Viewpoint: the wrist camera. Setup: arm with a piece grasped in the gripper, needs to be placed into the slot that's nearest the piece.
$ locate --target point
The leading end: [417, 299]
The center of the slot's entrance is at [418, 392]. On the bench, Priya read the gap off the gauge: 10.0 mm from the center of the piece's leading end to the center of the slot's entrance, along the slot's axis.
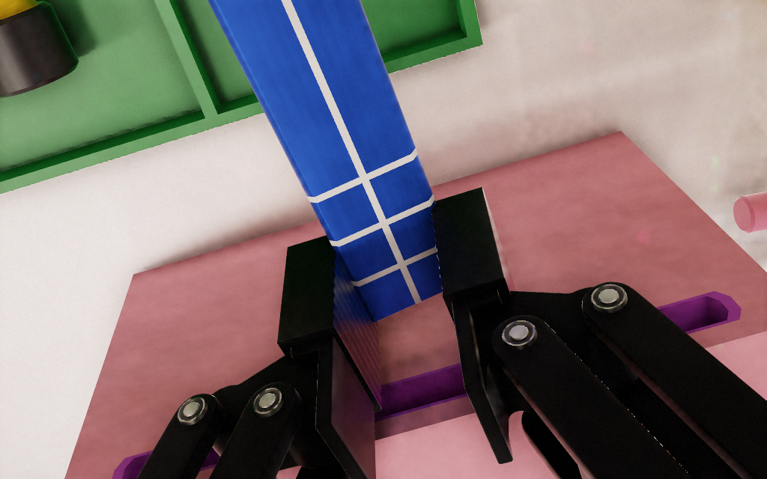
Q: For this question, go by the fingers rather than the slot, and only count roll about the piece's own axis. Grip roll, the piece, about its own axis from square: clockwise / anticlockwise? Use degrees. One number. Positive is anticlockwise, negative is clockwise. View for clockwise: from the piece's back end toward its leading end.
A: 13
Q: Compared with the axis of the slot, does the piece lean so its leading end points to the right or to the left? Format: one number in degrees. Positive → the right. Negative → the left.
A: 5
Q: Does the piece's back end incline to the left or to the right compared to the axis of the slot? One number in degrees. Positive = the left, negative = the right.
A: 5
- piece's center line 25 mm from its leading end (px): [361, 172]
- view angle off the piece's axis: 49 deg
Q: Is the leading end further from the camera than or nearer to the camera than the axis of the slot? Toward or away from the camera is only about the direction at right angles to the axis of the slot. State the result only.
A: further
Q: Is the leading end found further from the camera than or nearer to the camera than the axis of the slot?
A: further
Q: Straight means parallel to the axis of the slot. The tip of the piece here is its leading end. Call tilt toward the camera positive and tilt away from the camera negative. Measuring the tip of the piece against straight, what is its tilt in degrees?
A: -5°
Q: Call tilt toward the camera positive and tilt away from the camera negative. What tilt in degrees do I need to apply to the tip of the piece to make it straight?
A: +5°
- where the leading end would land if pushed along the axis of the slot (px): [431, 347]
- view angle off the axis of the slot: 47 deg
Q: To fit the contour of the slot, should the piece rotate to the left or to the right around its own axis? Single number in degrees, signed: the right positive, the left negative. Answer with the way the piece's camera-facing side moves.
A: -6
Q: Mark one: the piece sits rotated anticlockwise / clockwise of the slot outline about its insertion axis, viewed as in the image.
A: anticlockwise
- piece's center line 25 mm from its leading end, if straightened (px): [374, 159]
